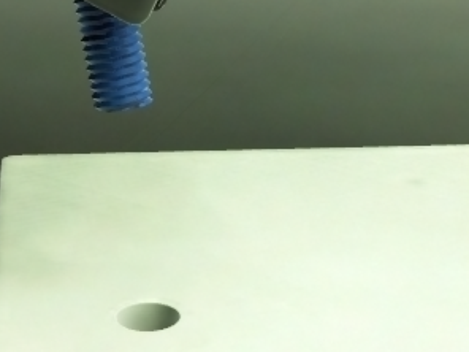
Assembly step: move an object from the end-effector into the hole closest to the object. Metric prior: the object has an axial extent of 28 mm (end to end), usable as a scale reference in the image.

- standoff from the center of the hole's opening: 31.2 mm
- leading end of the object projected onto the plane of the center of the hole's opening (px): [124, 311]
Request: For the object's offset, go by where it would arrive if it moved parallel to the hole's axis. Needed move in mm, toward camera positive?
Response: 1.5 mm
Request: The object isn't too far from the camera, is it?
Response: Yes, it is.
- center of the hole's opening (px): [148, 315]
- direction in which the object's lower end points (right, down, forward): [0.13, 0.95, 0.29]
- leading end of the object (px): [123, 104]
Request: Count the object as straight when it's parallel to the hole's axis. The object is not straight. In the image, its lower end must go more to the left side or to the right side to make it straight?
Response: left
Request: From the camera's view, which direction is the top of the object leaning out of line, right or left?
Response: Left
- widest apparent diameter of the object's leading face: 60 px
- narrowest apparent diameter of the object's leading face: 12 px
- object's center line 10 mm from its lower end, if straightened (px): [123, 32]
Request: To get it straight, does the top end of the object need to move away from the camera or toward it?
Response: Toward
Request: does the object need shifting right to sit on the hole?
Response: yes
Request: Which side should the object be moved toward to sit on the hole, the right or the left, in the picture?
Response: right
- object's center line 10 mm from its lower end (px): [110, 32]
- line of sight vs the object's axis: 79 deg
